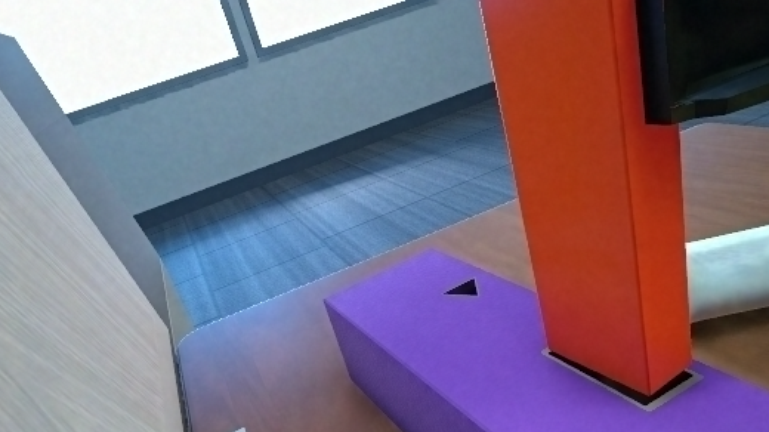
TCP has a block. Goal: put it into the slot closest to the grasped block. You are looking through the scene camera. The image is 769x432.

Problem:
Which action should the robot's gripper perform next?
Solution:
Turn the block 3.5 degrees clockwise, as seen from its top. Then push it straight in.

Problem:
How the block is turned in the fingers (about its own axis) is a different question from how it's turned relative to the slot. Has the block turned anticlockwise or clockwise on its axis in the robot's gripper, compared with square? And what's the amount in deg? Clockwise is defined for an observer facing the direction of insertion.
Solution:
Anticlockwise, 1.1 degrees
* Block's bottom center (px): (615, 356)
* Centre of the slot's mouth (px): (615, 363)
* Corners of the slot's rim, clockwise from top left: (547, 353), (590, 328), (694, 375), (645, 406)
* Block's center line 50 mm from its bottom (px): (586, 143)
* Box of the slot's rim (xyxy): [547, 328, 694, 406]
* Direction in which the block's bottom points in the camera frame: [0.31, 0.82, 0.48]
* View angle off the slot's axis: 53.9 degrees
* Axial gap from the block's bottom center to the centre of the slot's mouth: 1.8 mm
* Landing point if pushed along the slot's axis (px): (615, 363)
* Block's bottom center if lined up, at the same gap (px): (614, 356)
